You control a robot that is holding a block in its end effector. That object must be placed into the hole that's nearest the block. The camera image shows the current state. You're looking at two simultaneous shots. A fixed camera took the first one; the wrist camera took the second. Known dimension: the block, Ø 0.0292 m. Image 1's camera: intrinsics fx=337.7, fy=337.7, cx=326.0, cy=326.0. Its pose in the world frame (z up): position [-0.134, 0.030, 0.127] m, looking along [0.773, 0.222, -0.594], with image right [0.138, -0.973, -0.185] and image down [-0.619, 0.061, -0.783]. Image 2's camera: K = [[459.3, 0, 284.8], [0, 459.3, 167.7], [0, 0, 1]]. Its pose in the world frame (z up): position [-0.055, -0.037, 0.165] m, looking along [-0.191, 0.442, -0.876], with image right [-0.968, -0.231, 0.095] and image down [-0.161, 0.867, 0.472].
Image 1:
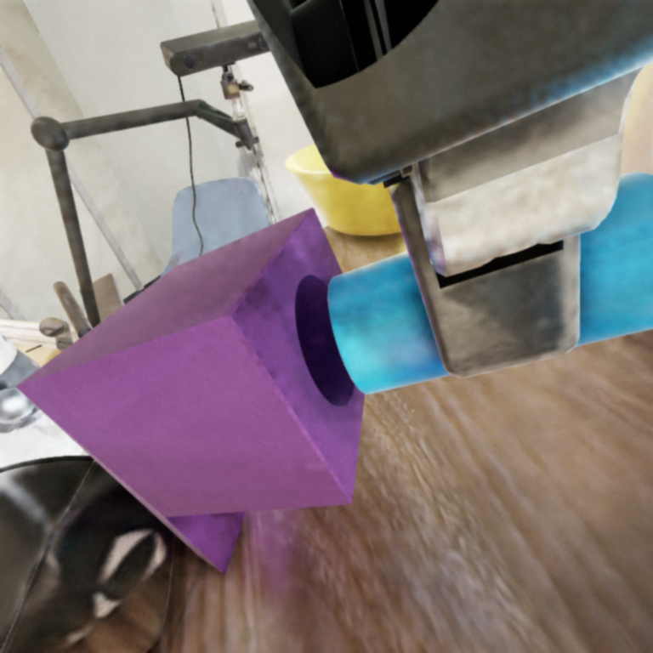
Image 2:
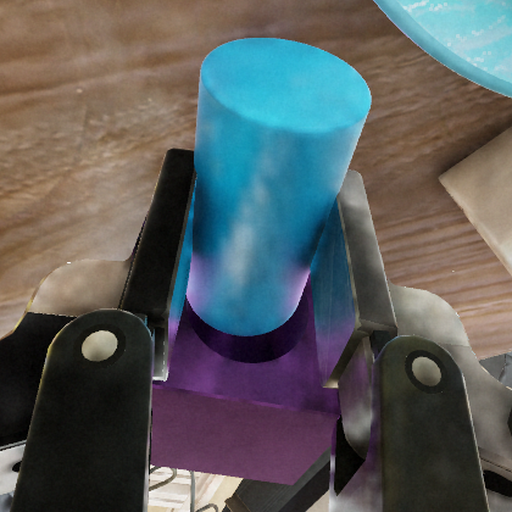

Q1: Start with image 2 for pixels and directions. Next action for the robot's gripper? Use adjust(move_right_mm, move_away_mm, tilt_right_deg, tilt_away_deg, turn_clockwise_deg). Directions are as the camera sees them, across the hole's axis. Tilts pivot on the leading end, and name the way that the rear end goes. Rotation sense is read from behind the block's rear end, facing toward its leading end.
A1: adjust(2.9, -1.5, 4, 0, 0)
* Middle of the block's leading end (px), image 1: (351, 335)
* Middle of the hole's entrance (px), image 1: (329, 339)
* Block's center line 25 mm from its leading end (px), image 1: (457, 304)
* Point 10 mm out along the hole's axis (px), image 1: (368, 328)
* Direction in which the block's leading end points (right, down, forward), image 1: [-0.91, 0.28, 0.30]
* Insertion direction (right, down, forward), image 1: [-0.90, 0.25, 0.36]
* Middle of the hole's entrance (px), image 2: (249, 301)
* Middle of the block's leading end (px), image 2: (243, 283)
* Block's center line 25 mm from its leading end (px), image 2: (258, 216)
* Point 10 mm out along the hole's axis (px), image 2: (257, 279)
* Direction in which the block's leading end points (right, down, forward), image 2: [-0.18, 0.74, 0.64]
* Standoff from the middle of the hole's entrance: 5 mm
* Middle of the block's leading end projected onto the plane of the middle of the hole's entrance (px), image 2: (240, 293)
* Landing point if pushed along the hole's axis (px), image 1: (334, 339)
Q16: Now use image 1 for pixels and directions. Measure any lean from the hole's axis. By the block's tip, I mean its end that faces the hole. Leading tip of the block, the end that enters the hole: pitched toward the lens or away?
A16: Toward the lens
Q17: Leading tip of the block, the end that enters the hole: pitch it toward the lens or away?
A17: Away
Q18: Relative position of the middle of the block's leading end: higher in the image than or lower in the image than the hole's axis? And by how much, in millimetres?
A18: 0 mm
